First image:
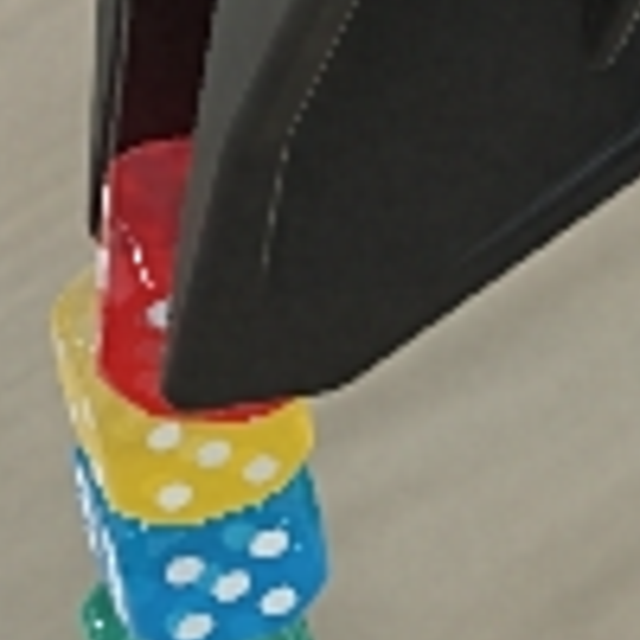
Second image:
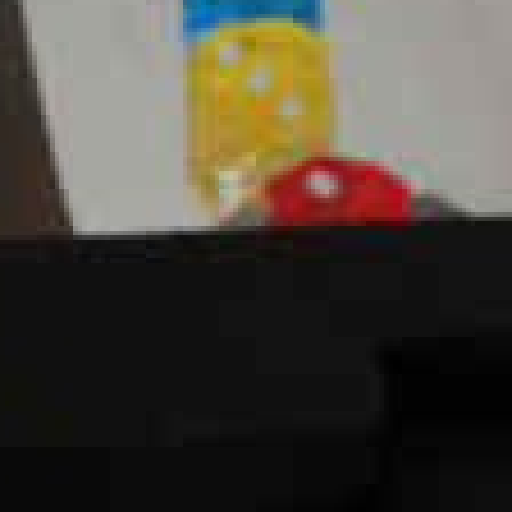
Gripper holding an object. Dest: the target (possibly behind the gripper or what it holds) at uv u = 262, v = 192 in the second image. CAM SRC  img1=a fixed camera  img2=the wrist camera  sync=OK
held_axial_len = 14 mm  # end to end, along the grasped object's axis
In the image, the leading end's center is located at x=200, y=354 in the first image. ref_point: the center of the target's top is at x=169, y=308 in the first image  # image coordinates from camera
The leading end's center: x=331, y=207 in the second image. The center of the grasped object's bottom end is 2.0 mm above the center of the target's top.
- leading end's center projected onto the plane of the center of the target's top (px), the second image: x=330, y=186
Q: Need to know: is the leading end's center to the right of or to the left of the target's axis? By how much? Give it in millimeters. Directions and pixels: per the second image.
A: right, 6.4 mm
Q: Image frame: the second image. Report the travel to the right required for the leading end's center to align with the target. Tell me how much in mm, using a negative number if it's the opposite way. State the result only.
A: -6.4
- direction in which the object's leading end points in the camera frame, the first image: [-0.15, 0.75, 0.65]
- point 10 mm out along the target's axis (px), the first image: x=152, y=204
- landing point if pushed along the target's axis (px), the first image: x=204, y=375
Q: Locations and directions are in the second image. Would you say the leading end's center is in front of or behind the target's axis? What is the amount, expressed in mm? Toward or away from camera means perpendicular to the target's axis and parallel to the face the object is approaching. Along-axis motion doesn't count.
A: in front, 0.4 mm
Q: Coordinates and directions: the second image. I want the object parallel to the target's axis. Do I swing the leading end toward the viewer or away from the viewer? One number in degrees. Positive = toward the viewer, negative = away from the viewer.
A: 12
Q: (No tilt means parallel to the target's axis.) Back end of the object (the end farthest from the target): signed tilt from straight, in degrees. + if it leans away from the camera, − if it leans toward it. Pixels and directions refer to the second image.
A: -12°
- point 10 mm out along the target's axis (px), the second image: x=263, y=302
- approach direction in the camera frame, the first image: [0.04, 0.69, 0.72]
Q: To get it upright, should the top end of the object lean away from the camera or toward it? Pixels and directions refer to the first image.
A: toward
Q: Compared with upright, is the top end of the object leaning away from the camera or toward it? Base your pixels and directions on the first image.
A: away
